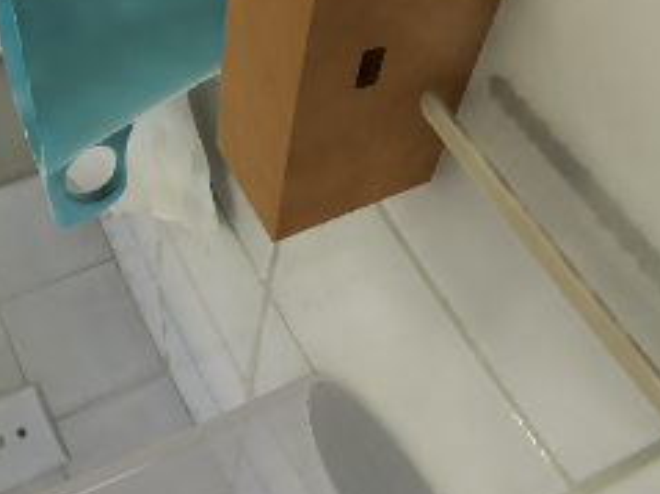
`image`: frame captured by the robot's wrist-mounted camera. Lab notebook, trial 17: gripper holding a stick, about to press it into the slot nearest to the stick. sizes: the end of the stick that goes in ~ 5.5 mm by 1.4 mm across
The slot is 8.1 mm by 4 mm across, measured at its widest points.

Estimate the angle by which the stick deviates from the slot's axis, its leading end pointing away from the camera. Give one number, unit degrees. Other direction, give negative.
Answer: 1.0

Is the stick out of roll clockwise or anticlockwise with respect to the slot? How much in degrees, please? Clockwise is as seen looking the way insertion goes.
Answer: Hard to tell from this view: probably between 16.0 degrees clockwise and 15.0 degrees anticlockwise. A closer look or another angle would help.

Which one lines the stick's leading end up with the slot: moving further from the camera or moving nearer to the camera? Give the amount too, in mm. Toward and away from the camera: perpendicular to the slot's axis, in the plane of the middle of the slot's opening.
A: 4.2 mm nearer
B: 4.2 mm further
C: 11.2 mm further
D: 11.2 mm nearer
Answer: D

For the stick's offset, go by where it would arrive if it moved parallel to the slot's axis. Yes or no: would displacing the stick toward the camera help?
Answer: Yes
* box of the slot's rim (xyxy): [355, 47, 385, 88]
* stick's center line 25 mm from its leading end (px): (516, 214)
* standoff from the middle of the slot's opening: 3.2 mm
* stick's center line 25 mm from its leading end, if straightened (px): (518, 214)
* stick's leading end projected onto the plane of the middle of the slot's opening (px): (414, 83)
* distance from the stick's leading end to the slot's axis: 11.9 mm
